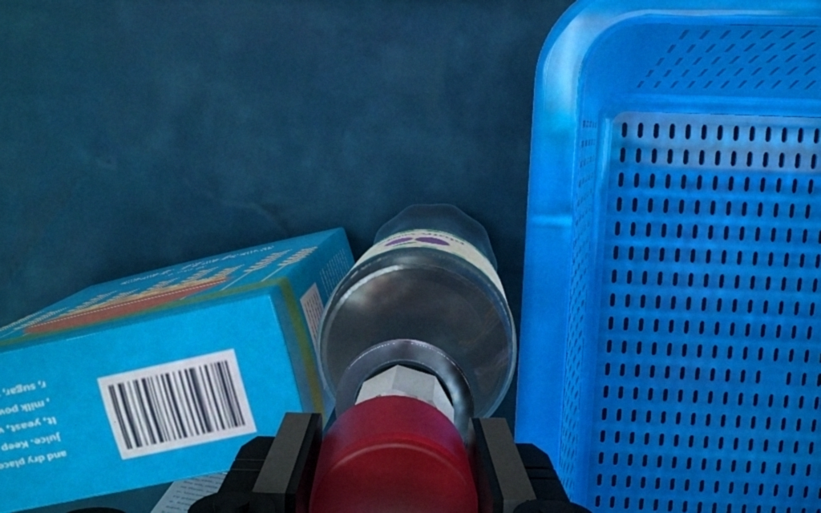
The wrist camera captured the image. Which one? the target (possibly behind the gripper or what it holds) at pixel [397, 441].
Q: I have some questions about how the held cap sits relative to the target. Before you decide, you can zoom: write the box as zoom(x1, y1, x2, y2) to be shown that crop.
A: zoom(300, 273, 540, 513)
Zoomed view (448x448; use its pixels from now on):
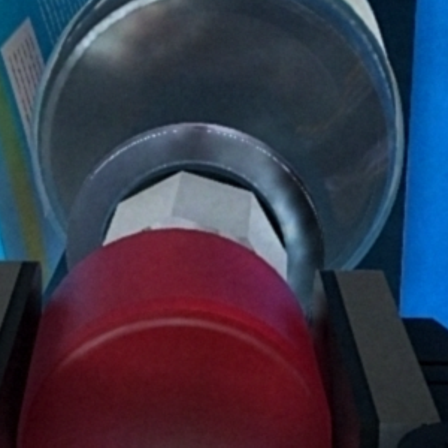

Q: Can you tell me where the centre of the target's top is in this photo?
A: (182, 314)

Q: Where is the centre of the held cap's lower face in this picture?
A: (172, 362)

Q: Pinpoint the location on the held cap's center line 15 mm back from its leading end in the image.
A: (174, 428)

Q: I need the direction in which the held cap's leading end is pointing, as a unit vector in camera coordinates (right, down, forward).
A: [-0.03, -0.16, 0.99]

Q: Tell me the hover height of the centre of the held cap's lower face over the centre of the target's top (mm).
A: 17.5 mm

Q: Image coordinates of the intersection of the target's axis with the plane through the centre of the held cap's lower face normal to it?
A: (169, 379)

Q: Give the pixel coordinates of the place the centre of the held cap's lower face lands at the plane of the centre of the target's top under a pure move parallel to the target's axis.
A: (185, 298)

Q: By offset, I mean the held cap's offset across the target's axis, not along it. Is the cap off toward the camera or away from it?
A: toward

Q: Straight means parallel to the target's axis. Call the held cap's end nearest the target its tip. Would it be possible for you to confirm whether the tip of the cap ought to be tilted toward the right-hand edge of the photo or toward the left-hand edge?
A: It ought to be tilted toward the right-hand edge.

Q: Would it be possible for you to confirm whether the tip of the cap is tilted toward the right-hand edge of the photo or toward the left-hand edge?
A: It is tilted toward the left-hand edge.
